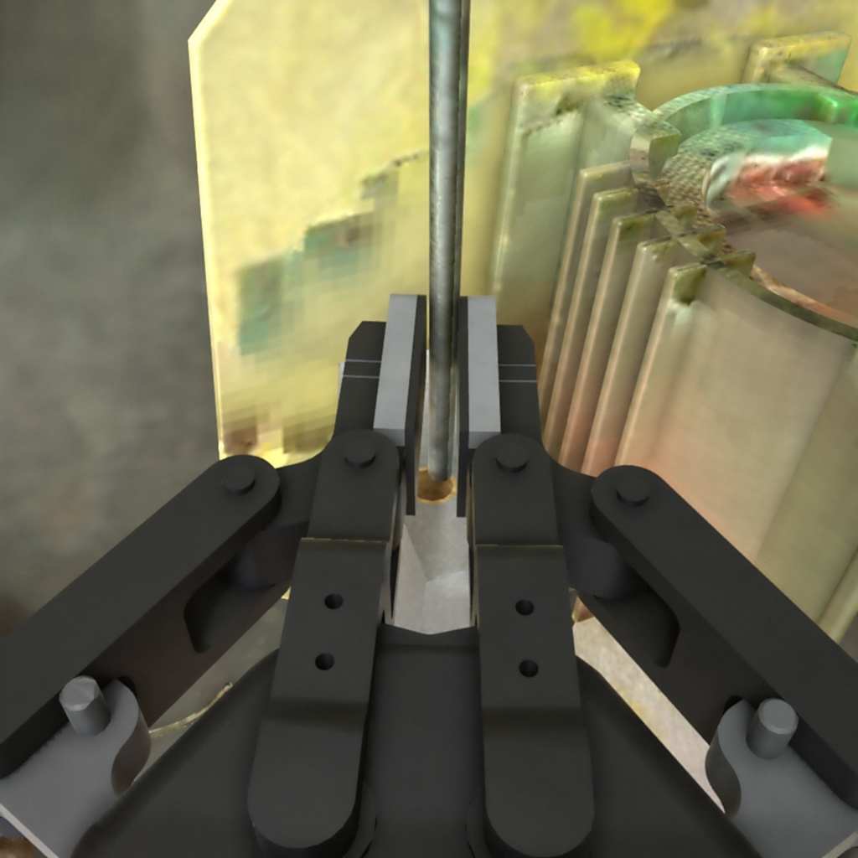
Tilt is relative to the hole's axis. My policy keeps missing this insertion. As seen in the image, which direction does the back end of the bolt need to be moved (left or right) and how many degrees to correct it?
Right, 3 degrees
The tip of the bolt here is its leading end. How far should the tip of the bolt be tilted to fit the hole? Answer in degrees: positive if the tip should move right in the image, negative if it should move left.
-3°
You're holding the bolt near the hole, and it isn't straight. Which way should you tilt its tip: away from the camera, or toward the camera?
toward
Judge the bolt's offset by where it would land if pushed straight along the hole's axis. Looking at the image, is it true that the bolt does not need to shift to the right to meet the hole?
Yes
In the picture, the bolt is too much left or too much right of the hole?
Too much right
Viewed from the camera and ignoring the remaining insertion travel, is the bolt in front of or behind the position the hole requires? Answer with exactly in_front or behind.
behind
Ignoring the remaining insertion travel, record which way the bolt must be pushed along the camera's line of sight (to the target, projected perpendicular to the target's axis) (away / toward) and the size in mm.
Toward, 1.8 mm
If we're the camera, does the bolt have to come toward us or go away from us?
toward us
